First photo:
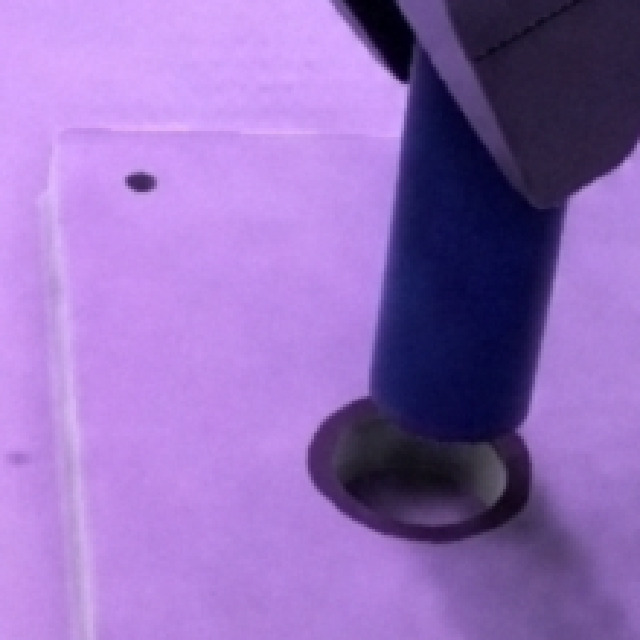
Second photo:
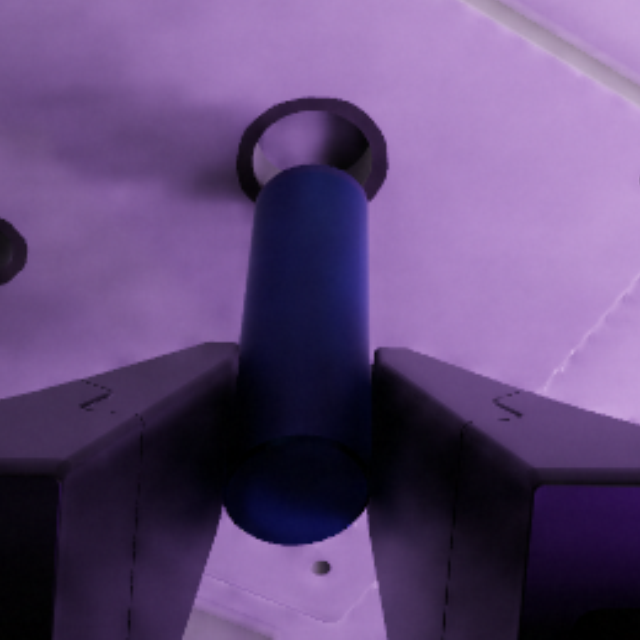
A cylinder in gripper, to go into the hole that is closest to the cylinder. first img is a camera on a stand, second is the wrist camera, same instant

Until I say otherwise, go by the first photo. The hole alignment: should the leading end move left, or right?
Left
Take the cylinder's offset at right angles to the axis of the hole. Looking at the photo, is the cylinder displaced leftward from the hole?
No
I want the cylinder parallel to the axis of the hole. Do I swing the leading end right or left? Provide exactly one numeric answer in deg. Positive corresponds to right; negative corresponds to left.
0
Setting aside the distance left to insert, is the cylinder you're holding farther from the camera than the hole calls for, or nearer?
Farther
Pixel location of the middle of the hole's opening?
[420, 465]
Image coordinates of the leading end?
[449, 394]
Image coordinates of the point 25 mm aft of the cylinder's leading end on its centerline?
[484, 181]
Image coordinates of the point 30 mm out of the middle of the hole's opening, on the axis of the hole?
[458, 217]
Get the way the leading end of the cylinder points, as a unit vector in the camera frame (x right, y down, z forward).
[-0.15, 0.70, 0.70]
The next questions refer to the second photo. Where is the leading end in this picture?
[311, 208]
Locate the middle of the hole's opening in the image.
[312, 161]
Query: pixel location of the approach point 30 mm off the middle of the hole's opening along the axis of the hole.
[304, 300]
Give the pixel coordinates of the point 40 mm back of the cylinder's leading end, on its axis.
[301, 429]
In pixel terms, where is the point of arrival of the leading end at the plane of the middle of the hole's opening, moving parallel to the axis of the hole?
[313, 176]
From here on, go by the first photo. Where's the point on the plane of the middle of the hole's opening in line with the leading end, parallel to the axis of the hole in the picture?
[440, 454]
